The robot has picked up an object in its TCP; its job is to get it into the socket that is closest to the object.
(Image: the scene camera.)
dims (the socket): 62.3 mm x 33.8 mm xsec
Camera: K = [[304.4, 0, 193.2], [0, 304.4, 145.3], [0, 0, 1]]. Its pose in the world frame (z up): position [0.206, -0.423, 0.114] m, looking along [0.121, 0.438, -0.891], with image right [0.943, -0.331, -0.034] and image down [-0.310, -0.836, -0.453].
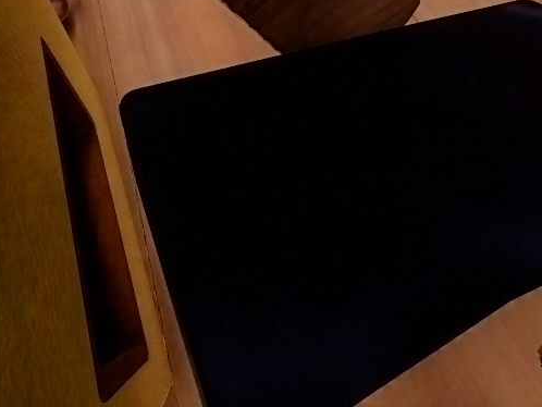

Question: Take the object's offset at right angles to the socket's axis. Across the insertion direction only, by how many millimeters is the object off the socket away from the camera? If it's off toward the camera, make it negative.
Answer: -11.7 mm
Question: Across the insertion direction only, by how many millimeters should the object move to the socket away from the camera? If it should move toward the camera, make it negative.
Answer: +11.7 mm
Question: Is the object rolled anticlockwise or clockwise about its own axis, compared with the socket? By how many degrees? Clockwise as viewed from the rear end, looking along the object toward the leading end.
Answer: Clockwise, 8°
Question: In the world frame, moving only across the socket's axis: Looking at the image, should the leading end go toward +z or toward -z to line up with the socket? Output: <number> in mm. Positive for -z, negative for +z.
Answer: 7.0
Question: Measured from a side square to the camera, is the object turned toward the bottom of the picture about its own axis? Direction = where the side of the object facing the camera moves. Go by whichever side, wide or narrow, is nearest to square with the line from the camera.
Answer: No
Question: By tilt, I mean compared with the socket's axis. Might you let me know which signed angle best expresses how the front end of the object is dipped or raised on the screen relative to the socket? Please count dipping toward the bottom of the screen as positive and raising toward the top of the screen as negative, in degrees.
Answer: -2°
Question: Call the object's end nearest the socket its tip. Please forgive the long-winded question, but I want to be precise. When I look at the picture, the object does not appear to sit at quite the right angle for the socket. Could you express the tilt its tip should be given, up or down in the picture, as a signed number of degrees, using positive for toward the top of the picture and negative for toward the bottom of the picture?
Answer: -2°
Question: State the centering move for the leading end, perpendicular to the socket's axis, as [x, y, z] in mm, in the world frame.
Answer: [0.0, 17.1, -7.0]
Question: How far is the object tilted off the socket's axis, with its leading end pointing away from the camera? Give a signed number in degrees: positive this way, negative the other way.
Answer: -7
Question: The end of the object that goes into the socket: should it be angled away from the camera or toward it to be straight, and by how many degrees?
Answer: Away from the camera, 7°
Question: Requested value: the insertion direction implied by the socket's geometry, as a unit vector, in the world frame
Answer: [-1.00, 0.00, 0.00]
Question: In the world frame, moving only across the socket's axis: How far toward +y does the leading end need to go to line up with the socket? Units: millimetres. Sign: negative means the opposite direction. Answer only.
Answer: 17.1
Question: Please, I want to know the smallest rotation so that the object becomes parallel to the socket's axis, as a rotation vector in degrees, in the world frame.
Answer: [0, -7, 0]
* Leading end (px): (158, 251)
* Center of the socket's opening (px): (96, 199)
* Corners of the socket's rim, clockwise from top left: (45, 49), (94, 126), (144, 342), (100, 373)
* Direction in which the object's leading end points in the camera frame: [-0.94, 0.26, -0.23]
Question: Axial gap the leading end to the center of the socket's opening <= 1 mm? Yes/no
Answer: No
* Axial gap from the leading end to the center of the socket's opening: 10.9 mm
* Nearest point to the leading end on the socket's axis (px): (142, 183)
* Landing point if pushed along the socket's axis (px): (101, 272)
